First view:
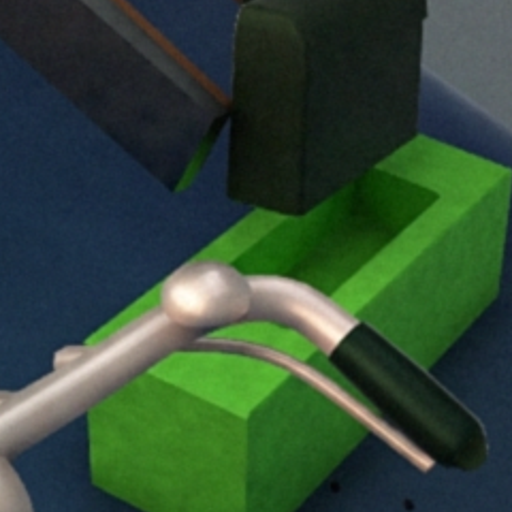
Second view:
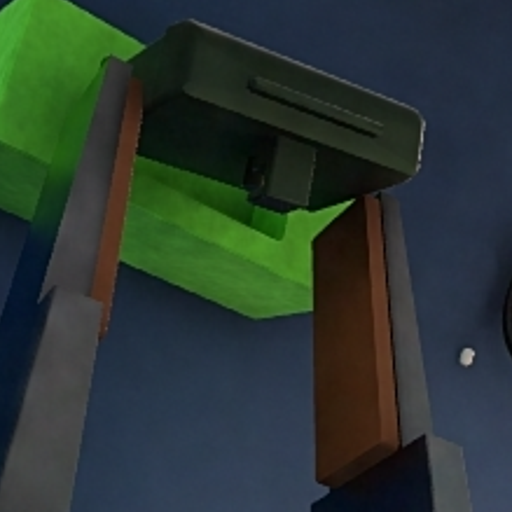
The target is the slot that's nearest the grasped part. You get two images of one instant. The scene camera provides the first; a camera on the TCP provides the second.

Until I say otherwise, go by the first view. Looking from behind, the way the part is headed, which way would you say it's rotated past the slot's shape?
Counterclockwise.

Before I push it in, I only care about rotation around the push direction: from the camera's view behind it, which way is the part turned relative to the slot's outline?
Counterclockwise

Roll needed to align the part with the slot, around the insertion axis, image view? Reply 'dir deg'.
cw 5

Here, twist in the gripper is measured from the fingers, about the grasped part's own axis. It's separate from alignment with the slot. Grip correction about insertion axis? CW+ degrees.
+7°

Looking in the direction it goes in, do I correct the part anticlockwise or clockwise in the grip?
clockwise

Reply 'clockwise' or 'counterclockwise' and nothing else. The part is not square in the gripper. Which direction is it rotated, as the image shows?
counterclockwise

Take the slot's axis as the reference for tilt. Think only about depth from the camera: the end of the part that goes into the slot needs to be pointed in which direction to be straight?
Away from the camera

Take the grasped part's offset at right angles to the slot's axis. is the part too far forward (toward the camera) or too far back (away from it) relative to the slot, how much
too far back, 4.3 mm
